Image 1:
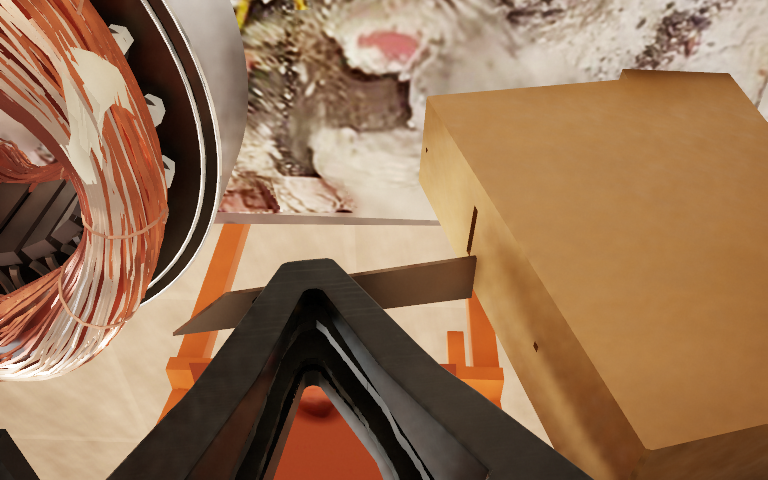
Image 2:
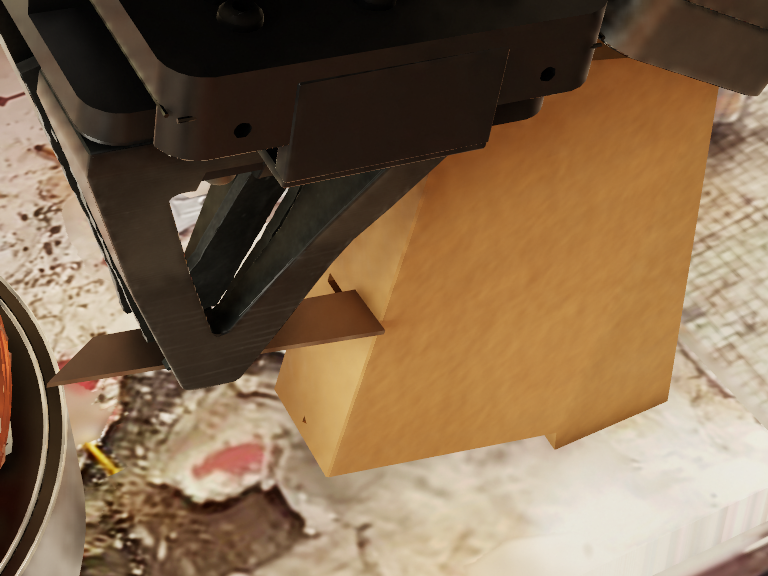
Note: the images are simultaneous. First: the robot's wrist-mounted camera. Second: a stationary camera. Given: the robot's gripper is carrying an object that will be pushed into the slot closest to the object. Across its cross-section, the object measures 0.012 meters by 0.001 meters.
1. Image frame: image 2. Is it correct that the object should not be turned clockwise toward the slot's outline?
No
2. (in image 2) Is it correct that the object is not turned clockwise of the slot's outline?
Yes
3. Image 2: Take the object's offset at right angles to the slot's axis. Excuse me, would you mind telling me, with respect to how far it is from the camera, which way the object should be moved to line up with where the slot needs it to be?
Farther from the camera
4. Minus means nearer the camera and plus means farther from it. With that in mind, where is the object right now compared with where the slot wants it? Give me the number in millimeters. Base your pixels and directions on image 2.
-9.8 mm
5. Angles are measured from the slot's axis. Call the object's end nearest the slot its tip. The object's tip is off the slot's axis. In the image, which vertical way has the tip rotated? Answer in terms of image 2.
Up
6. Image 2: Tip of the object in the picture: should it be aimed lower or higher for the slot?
lower
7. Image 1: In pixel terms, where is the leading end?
(473, 277)
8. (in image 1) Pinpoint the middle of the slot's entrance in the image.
(471, 231)
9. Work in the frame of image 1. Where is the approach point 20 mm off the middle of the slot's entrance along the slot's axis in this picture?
(383, 243)
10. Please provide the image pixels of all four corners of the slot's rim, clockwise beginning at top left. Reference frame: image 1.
(474, 204), (477, 211), (469, 257), (466, 250)
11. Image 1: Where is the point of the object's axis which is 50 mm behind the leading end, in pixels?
(244, 311)
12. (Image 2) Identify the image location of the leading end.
(369, 311)
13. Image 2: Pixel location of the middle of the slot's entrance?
(343, 299)
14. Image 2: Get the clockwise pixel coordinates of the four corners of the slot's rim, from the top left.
(330, 272), (359, 318), (356, 326), (327, 280)
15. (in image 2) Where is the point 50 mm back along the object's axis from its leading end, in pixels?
(121, 357)
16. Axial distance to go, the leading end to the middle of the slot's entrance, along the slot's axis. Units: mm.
0.2 mm
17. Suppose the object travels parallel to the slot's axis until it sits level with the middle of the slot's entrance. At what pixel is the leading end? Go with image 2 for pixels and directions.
(370, 311)
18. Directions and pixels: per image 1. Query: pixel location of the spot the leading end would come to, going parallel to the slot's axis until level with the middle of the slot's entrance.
(474, 276)
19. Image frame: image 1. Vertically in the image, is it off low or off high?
Low
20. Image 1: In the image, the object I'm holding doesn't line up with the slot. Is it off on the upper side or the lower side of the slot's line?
lower
